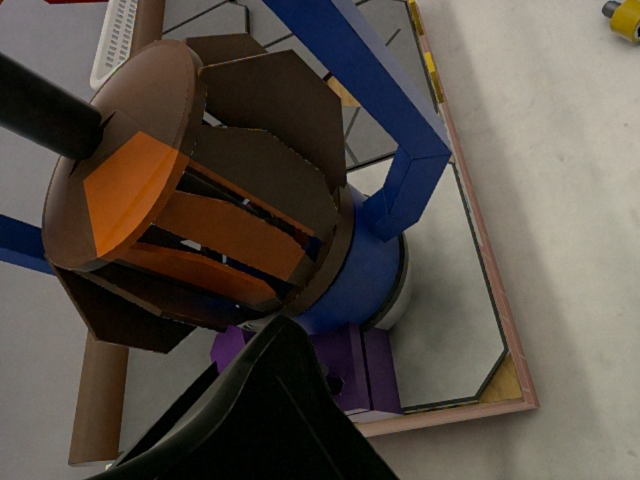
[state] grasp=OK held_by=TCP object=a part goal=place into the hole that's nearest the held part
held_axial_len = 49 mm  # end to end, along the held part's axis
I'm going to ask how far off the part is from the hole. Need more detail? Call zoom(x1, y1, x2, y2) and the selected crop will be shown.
zoom(270, 320, 370, 420)
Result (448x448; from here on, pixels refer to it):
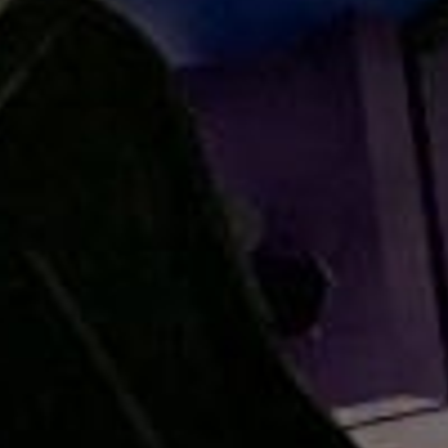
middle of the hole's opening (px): x=281, y=290
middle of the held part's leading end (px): x=249, y=230
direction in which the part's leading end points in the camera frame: [0.60, 0.33, 0.73]
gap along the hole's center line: 3 mm
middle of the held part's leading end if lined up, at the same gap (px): x=262, y=286
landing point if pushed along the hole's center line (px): x=268, y=235

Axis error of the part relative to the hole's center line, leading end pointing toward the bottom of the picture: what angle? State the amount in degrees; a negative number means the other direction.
0

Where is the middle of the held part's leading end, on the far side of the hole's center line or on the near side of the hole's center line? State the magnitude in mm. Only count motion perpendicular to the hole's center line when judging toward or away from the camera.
far side, 2 mm

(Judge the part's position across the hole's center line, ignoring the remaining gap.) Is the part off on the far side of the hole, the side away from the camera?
Yes

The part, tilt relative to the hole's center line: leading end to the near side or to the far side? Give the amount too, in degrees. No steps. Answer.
0°

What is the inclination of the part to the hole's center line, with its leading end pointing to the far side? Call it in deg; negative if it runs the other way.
0
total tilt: 1°
